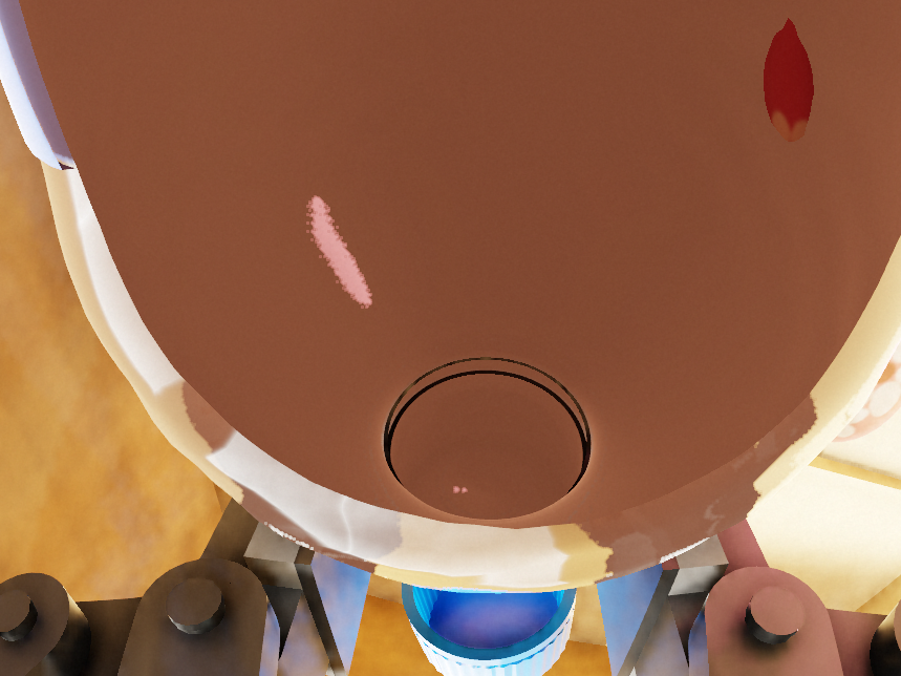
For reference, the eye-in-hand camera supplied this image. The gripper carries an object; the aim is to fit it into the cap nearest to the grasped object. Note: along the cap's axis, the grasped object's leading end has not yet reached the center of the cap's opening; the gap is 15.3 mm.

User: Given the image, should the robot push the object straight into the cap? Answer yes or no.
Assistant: No. Swing the object's back end 5° left and 12° farther from the camera, pivoting on its leading end. Move the object 0.7 mm left and 3.5 mm closer to the camera. Then slide it straight in.
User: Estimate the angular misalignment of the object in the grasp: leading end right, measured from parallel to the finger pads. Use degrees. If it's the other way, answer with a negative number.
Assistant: -1
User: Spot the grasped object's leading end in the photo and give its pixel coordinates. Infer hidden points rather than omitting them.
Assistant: (483, 509)
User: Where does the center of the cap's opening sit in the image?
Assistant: (488, 579)
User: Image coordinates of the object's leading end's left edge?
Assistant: (400, 517)
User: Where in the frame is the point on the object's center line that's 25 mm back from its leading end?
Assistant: (489, 412)
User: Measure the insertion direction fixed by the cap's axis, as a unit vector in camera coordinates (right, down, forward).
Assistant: [0.14, 0.80, 0.58]
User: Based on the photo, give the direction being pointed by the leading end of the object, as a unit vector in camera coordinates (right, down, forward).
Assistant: [0.04, 0.67, 0.74]
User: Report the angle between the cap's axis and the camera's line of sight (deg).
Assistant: 30
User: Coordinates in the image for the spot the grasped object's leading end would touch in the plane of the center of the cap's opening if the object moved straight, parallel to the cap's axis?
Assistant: (490, 562)
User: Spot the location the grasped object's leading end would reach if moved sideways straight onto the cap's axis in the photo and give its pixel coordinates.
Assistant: (481, 528)
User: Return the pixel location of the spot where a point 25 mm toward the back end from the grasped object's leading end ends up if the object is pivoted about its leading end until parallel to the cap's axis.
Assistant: (465, 382)
